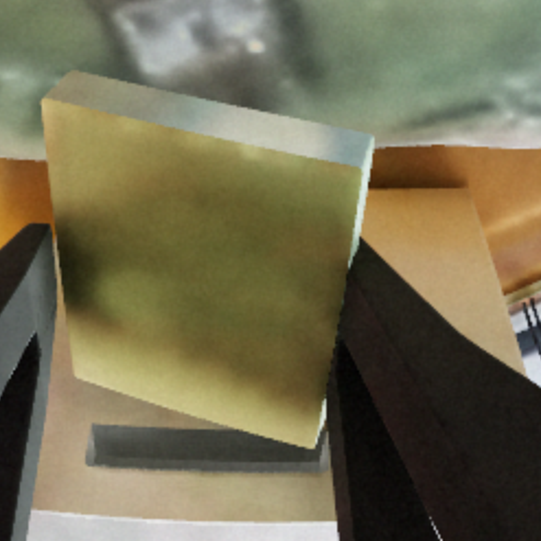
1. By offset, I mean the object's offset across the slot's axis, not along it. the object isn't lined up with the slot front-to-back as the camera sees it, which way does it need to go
back, away from the camera

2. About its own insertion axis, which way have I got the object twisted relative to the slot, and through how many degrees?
Clockwise, through 18.9 degrees.

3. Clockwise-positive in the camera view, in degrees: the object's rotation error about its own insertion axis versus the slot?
18.9°

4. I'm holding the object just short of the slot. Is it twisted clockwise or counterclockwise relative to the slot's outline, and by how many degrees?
Clockwise, 18.9 degrees.

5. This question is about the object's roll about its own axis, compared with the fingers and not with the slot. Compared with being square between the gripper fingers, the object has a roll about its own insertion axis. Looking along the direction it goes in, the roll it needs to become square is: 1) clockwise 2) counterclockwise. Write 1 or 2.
2

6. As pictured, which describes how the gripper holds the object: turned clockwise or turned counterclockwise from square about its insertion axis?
It's held turned clockwise from square.

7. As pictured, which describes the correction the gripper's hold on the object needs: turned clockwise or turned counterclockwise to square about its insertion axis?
It needs to be turned counterclockwise.

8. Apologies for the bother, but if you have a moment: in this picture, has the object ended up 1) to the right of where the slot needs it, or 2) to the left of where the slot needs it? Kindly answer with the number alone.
2

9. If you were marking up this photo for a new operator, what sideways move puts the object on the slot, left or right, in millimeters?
Right, 2 mm

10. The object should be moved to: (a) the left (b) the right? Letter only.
b
